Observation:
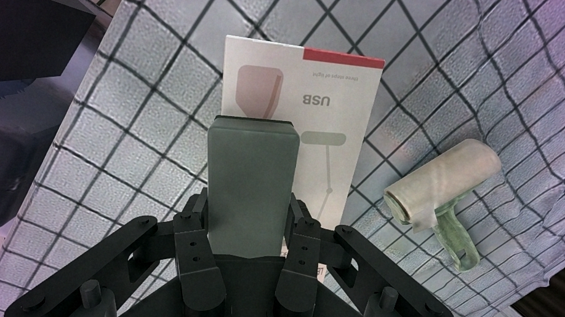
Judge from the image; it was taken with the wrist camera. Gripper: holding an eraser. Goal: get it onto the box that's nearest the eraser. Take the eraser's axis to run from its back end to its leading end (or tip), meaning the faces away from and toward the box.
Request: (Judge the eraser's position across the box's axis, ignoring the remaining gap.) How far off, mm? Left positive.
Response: 25.4 mm
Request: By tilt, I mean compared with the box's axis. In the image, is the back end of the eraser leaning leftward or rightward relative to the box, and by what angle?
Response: Leftward, 4.7°
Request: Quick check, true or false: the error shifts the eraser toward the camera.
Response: True
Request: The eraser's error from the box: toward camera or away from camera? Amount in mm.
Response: Toward camera, 13.7 mm.
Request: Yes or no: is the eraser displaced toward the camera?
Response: Yes
